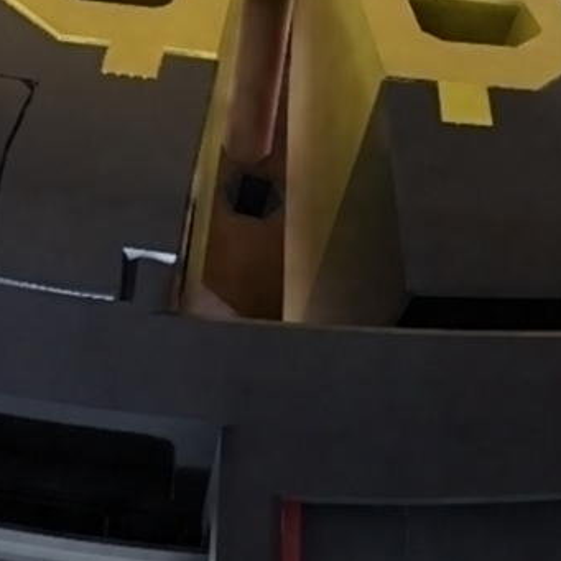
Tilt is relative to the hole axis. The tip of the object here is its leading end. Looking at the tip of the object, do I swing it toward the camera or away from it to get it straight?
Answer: Away

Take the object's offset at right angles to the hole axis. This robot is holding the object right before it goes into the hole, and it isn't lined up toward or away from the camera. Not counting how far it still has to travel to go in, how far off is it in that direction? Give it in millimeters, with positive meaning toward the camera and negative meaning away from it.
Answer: -5.2 mm

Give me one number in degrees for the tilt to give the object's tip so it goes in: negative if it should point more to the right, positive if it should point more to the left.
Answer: +4°

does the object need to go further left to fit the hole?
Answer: no

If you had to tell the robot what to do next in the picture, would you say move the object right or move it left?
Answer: I'd say move it right.
